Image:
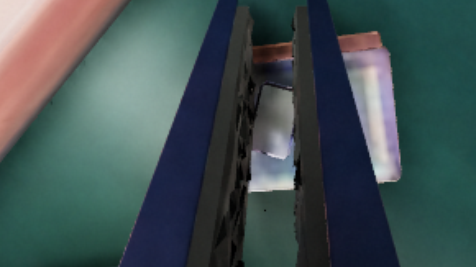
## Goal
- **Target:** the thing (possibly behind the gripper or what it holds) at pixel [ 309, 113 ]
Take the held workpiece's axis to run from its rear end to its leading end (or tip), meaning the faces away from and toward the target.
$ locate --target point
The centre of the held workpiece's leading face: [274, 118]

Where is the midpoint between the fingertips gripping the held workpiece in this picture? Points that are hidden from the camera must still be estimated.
[273, 60]
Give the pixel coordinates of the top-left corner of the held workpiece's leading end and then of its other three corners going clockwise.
[262, 79], [302, 90], [288, 157], [246, 146]
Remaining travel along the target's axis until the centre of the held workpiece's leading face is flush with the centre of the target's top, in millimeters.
Can't tell exactly when looking along the axis: probably 0 to 6 mm. A side view would help.
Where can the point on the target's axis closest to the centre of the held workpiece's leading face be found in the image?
[312, 115]
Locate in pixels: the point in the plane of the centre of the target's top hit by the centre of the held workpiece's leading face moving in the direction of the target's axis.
[273, 115]
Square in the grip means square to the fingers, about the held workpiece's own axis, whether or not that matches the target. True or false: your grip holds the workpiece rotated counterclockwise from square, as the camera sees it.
False
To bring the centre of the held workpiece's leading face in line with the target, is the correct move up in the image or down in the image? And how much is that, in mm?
0 mm
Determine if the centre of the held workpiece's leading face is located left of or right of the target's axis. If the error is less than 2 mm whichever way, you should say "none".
left
